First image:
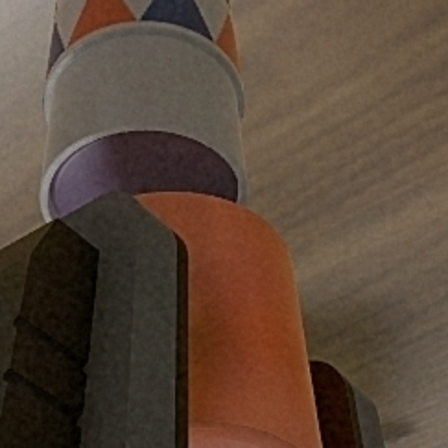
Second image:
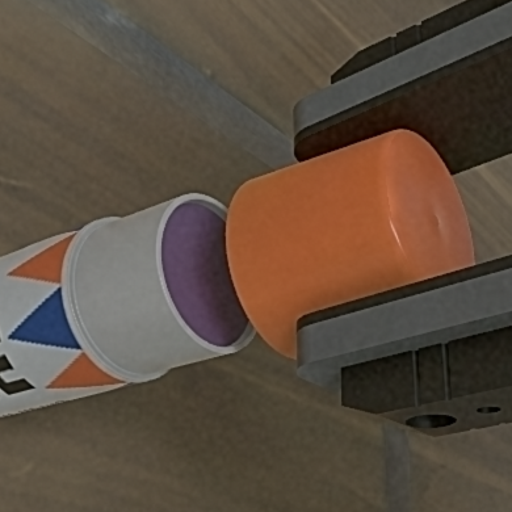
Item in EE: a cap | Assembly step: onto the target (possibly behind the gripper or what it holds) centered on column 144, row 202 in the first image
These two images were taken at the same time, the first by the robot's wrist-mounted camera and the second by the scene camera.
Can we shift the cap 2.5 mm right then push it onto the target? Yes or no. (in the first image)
No. That move goes the wrong way. Shift the cap 2.5 mm left. Then guide it straight on.
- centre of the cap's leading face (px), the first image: (168, 280)
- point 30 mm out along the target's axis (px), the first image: (145, 442)
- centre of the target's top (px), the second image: (214, 272)
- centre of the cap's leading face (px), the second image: (282, 268)
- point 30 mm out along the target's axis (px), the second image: (385, 218)
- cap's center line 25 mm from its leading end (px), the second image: (436, 220)
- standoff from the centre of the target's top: 11.4 mm
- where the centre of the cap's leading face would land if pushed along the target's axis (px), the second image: (222, 286)
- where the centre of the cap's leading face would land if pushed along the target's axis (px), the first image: (165, 203)
